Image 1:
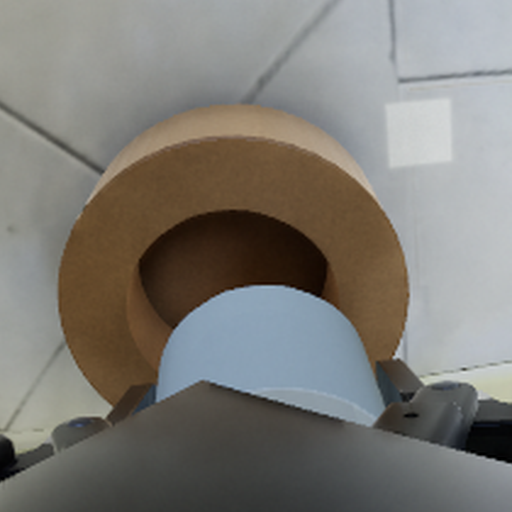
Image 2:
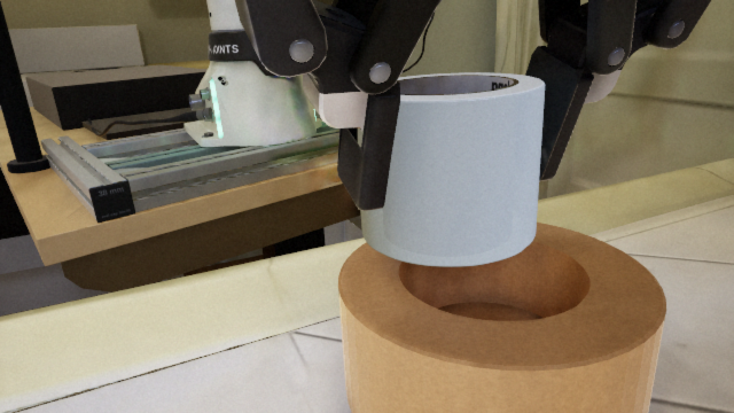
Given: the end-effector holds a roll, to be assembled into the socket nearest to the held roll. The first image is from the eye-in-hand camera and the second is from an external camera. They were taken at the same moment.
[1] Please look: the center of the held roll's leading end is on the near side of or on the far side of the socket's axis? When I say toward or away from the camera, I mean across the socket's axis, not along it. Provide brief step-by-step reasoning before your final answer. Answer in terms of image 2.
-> Image 2: leading end at (446, 228), socket at (490, 270)
Image 1: leading end at (263, 379), socket at (233, 311)
Let g be the gap along the axis, d the offset away from image 2's camera, and s the offset to the right in image 2
s ≈ -14.3 mm
In image 2 it looks 13.2 mm out along the axis: 0.89 g + 0.45 d + 0.02 s = 13.2
In image 1 it looks 18.4 mm out along the axis: 0.47 g + 0.79 d - 0.39 s = 18.4
Solving: g = 9.9 mm, d = 10.3 mm
Answer: Far side
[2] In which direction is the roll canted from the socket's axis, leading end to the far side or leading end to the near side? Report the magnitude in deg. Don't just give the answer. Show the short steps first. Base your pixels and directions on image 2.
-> Leading end at (446, 228)
30 mm back along its center line: (446, 140)
If it were straight, that would be at (447, 140)
The difference has a component of 0.6 px to the near side
At about 0.7 px/mm, that's 0.6 / 0.7 = 0.9 mm
Its tail end leans asin(0.9 / 30) = 2° that way, so its leading end points to the far side
Answer: 2° to the far side
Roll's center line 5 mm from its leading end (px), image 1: (265, 389)
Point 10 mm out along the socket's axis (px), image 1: (233, 329)
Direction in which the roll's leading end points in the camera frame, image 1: [-0.11, -0.47, 0.87]
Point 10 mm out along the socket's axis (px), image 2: (491, 241)
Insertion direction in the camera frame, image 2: [0.05, 0.94, 0.33]
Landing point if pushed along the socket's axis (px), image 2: (446, 254)
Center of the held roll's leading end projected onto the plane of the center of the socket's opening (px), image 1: (262, 360)
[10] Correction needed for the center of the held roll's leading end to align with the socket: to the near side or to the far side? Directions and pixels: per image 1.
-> Near side
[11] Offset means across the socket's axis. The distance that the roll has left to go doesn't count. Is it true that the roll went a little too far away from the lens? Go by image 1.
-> Yes
